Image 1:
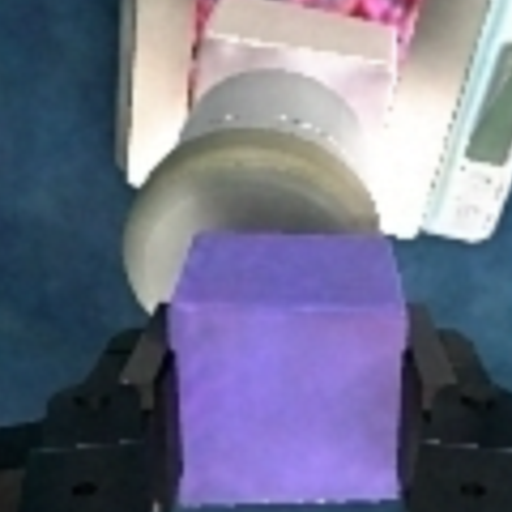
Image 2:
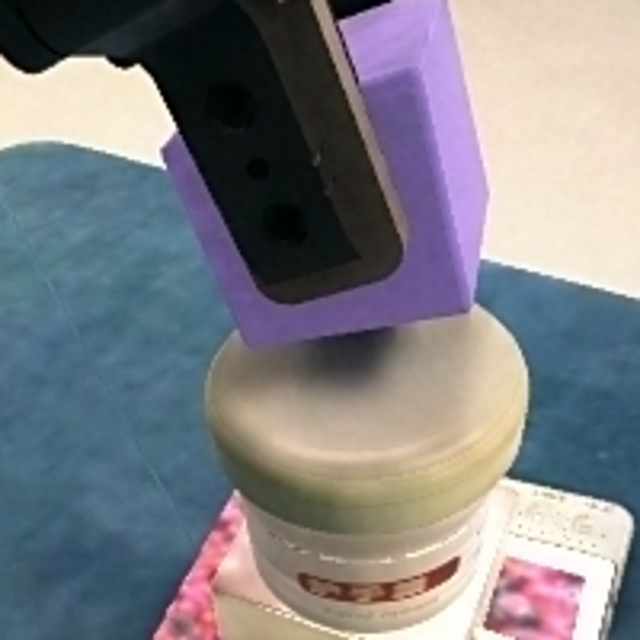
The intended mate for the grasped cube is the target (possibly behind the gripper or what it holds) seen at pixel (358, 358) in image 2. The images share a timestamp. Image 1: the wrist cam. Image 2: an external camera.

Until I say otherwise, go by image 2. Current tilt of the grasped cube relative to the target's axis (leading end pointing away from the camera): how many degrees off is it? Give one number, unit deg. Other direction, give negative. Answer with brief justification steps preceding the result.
If it were straight, the grasped cube would be seen about 55° from end-on
It's seen about 63° from end-on
Its tail end leans 63 - 55 = 8° further from the camera, so its leading end points nearer to the camera
So: -8
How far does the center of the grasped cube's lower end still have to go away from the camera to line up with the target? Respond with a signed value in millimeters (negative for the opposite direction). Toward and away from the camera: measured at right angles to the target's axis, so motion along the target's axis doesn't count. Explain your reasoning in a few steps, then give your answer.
Image 2: leading end at [370, 272], target at [358, 358]
Image 1: leading end at [293, 315], target at [249, 278]
Let g be the gap along the axis, d the offset away from image 2's camera, and s the offset to the right in image 2
s ≈ 2.2 mm
In image 2 it looks 14.3 mm out along the axis: 0.77 g + 0.64 d - 0.01 s = 14.3
In image 1 it looks 9.9 mm across the axis (right is positive): 0.93 d + 0.38 s = 9.9
Solving: g = 10.5 mm, d = 9.7 mm
So: -9.7
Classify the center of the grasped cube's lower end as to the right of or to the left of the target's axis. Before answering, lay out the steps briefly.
Leading end at [370, 272], target at [358, 358]
Gap along the axis ≈ 10.5 mm
Pushed straight on, it lands at [370, 322]
Its miss has a component of 13.1 px to the right
Scale that way ≈ 5.88 px/mm
Offset = 13.1 / 5.88 = 2.2 mm
So: right
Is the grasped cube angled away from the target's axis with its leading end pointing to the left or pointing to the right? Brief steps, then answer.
Leading end at [370, 272]
10 mm back along its center line: [354, 219]
If it were straight, that would be at [369, 219]
The difference has a component of 15.0 px to the left
At about 6.38 px/mm, that's 15.0 / 6.38 = 2.4 mm
Its tail end leans asin(2.4 / 10) = 14° that way, so its leading end points to the right
So: right
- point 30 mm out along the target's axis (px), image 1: [227, 382]
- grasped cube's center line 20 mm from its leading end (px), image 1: [291, 365]
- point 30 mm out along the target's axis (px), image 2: [354, 199]
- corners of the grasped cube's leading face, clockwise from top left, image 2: [295, 241], [490, 194], [473, 315], [245, 353]
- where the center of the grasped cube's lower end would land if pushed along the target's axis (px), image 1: [297, 282]
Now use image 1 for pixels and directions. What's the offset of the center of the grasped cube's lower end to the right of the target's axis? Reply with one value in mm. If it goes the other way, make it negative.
+9.9
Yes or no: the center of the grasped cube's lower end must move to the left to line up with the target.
yes
